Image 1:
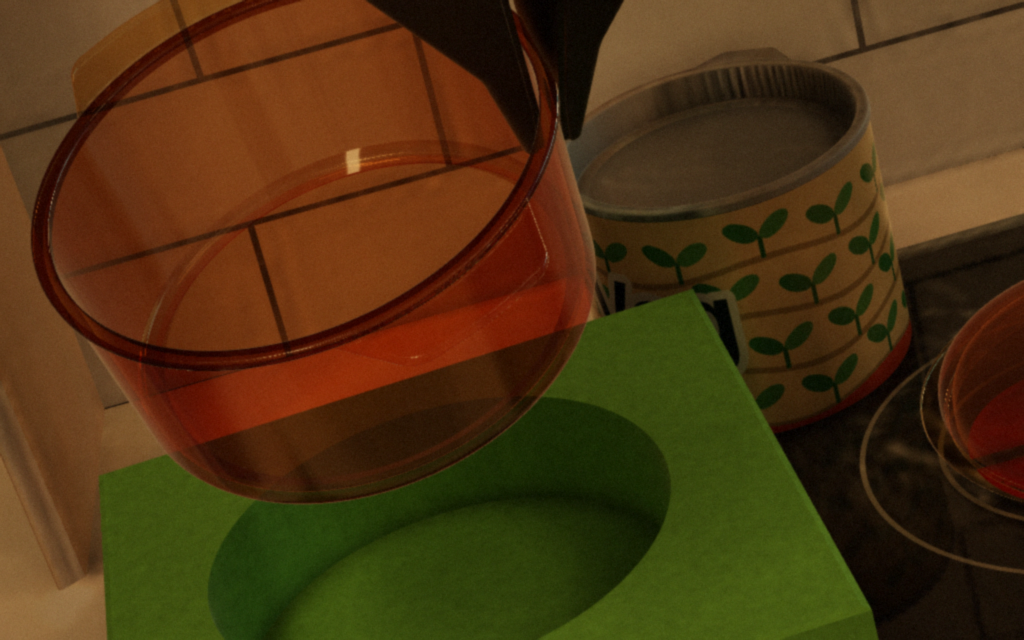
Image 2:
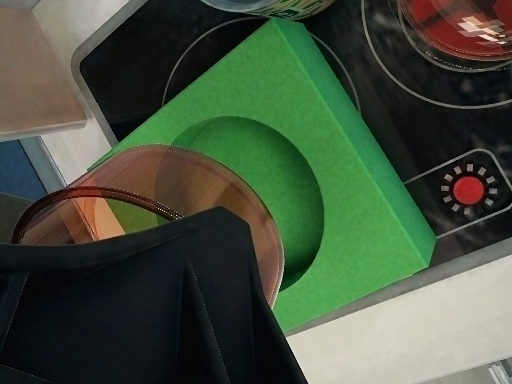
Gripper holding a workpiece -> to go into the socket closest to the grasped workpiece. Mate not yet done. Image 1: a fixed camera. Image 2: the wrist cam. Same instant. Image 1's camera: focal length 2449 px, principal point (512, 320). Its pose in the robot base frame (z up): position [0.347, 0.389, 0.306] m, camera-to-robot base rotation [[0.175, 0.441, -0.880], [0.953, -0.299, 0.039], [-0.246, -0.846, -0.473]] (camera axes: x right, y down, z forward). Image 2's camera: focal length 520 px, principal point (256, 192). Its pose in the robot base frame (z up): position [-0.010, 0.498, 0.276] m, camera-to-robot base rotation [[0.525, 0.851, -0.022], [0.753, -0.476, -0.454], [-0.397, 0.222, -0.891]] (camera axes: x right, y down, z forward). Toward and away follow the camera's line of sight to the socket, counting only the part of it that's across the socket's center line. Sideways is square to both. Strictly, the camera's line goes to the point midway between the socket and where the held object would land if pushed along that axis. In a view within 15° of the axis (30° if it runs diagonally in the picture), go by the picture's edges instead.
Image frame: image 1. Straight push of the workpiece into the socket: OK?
Not yet. Tilt the workpiece's rear end 5° right and 16° away from the camera, pivoting on its leading end. Then guide it straight in.
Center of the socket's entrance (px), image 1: (437, 529)
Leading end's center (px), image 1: (366, 320)
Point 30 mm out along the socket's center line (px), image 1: (390, 385)
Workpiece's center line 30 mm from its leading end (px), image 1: (307, 193)
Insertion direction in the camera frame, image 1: [0.25, 0.85, 0.47]
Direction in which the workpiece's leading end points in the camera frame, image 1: [0.27, 0.67, 0.70]
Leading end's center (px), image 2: (181, 240)
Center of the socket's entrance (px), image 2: (233, 210)
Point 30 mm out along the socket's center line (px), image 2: (199, 229)
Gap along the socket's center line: 42.8 mm
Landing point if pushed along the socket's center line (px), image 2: (232, 210)
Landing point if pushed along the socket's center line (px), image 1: (434, 529)
